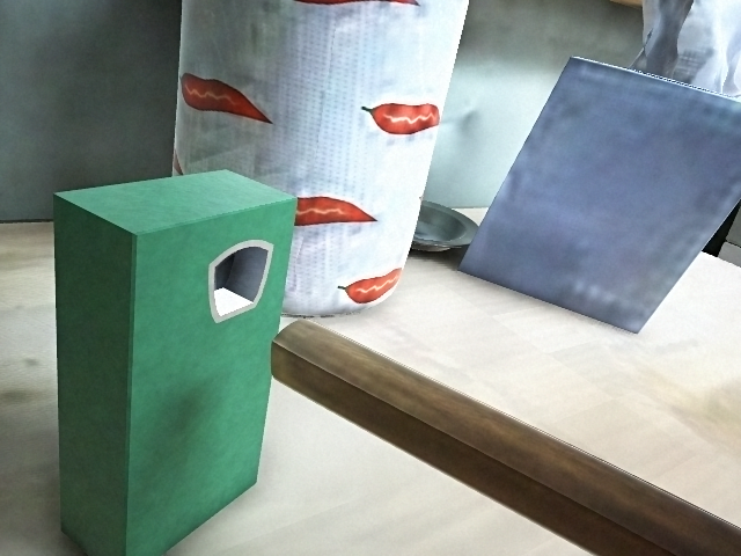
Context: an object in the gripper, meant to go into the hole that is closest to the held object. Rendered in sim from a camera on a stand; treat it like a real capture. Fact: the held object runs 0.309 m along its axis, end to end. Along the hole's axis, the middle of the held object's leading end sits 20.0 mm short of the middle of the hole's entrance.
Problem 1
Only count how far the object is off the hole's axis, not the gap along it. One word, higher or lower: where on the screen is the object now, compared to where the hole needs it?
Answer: lower
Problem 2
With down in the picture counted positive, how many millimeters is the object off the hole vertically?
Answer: 9 mm
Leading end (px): (287, 345)
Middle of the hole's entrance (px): (240, 279)
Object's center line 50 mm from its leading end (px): (489, 453)
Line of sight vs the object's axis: 61 deg
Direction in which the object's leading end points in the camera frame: [-0.83, -0.36, 0.42]
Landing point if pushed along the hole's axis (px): (224, 311)
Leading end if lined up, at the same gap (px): (304, 311)
